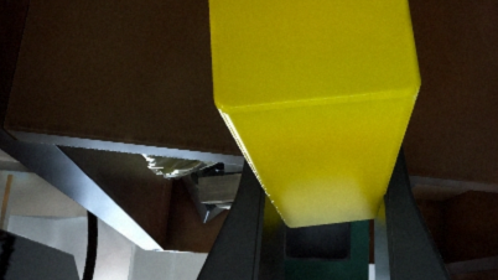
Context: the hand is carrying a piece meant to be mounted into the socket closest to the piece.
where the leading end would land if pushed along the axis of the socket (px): (342, 225)
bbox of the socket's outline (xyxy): [284, 195, 349, 258]
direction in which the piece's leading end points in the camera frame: [-0.02, 0.25, 0.97]
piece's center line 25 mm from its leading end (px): (325, 151)
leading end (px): (327, 178)
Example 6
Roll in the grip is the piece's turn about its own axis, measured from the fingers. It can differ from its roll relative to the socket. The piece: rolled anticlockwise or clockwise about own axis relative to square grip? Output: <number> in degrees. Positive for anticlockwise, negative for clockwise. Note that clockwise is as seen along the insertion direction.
7
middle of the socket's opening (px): (317, 226)
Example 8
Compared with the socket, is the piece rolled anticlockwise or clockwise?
anticlockwise
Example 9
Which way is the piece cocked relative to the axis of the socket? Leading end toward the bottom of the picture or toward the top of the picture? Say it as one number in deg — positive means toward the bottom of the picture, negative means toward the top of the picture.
1
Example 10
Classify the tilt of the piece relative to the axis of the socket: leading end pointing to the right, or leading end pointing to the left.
left
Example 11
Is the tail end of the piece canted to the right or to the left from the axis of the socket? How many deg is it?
3° right
